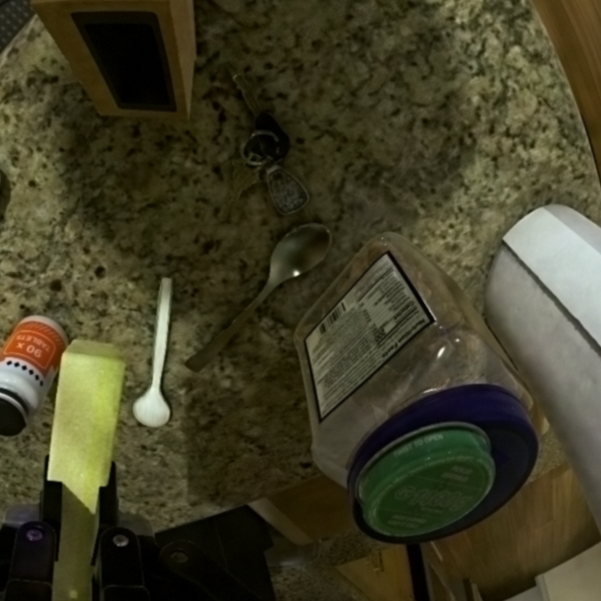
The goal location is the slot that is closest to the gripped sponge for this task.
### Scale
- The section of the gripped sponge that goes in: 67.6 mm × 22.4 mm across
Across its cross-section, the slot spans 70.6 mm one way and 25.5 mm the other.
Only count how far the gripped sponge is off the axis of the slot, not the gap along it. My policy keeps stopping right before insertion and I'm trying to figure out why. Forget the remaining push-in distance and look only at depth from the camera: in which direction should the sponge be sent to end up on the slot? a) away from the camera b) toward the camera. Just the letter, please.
b
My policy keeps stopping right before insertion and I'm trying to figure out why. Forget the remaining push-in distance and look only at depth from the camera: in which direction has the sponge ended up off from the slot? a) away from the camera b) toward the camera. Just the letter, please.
a
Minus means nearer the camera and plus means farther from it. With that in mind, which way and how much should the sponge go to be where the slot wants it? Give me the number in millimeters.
-4.9 mm
